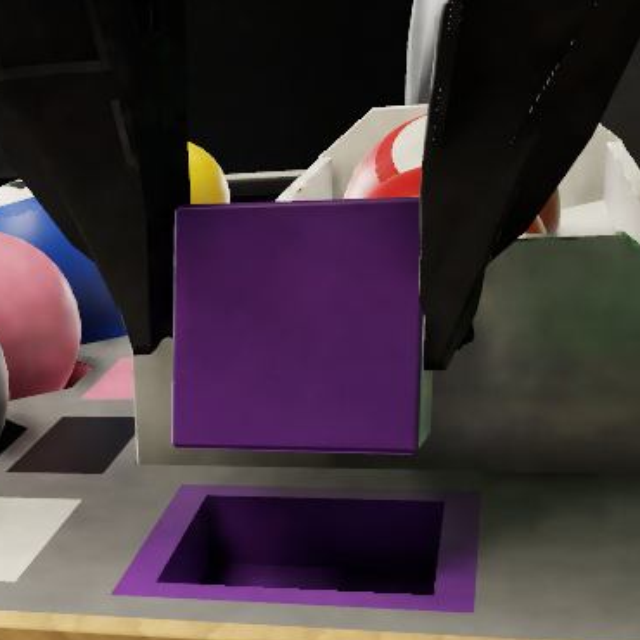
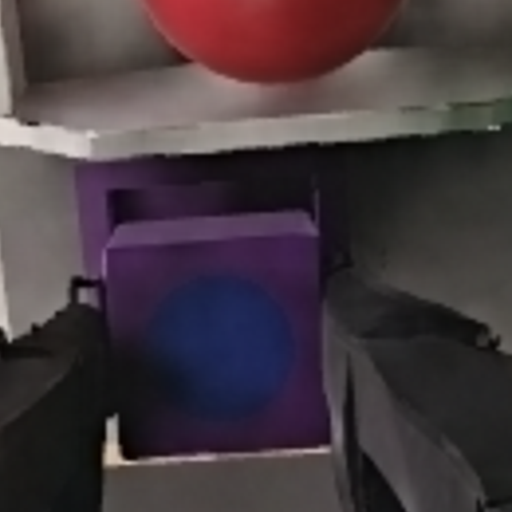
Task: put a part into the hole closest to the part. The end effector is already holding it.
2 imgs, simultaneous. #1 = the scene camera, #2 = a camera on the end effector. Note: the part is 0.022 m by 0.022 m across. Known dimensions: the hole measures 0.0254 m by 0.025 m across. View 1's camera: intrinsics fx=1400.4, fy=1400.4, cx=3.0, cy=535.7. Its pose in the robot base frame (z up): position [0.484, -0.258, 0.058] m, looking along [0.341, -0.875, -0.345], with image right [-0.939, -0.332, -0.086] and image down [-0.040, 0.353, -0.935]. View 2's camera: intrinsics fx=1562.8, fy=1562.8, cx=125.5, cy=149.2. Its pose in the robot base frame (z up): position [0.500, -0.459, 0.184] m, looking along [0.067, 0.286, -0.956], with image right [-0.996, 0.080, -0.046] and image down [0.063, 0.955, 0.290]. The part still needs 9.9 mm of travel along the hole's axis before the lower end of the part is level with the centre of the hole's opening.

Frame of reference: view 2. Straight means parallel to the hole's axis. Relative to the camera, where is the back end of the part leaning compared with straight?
Toward the camera
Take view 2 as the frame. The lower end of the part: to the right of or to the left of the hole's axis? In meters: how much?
0.0001 m right
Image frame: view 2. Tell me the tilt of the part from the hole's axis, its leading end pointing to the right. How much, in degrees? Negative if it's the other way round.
0
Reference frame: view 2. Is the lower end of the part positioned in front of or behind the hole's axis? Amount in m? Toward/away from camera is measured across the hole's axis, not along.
0.0002 m in front
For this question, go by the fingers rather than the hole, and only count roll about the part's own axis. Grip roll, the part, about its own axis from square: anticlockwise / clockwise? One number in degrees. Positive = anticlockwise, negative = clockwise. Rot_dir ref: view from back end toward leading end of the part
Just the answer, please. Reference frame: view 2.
1
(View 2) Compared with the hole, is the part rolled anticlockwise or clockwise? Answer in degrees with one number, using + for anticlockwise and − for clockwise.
1
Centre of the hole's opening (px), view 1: (306, 539)
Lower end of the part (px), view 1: (306, 443)
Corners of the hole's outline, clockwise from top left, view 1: (206, 494), (448, 502), (431, 596), (151, 581)
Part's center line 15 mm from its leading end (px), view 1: (311, 285)
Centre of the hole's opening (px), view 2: (217, 281)
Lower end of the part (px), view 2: (218, 311)
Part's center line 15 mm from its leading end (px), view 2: (219, 335)
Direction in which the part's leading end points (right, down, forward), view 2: [0.06, -0.07, 1.00]
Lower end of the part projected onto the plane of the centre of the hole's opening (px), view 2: (217, 279)
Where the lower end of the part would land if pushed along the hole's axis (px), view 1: (307, 539)
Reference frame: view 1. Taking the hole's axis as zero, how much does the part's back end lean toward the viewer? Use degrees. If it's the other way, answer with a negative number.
-13
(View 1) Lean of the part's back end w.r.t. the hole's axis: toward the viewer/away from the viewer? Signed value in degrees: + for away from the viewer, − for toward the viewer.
13
